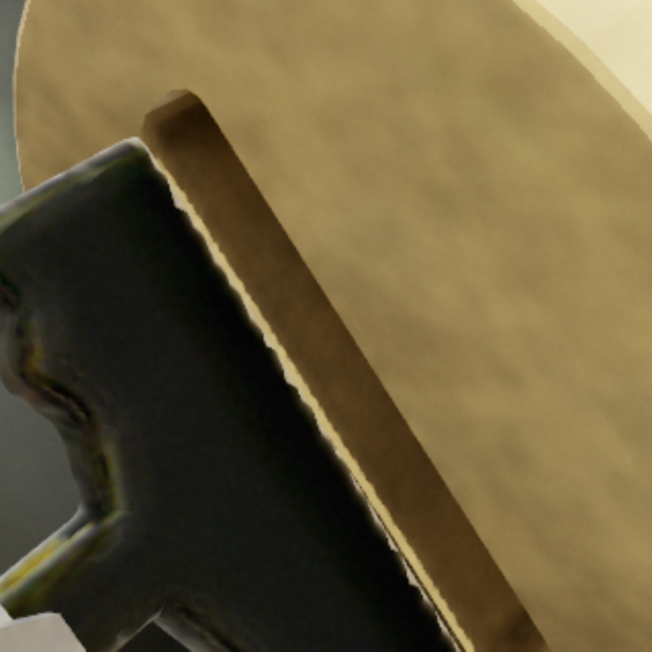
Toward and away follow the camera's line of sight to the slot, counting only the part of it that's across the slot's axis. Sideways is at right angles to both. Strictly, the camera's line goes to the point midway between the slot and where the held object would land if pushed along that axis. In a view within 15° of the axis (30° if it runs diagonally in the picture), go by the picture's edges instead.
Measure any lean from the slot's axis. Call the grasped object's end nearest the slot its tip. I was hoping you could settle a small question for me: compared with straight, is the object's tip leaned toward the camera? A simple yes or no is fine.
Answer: Yes

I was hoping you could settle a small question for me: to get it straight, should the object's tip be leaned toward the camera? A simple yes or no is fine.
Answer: No

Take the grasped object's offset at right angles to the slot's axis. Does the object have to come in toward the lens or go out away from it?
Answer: in

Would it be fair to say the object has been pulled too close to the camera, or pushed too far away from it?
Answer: pushed

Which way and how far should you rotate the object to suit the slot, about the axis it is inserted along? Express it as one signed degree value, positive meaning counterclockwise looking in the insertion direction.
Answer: +5.7°

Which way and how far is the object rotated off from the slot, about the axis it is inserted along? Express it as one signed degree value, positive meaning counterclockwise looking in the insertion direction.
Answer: -5.7°

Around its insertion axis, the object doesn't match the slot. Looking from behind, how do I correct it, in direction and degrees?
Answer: Counter-clockwise by 5.7°
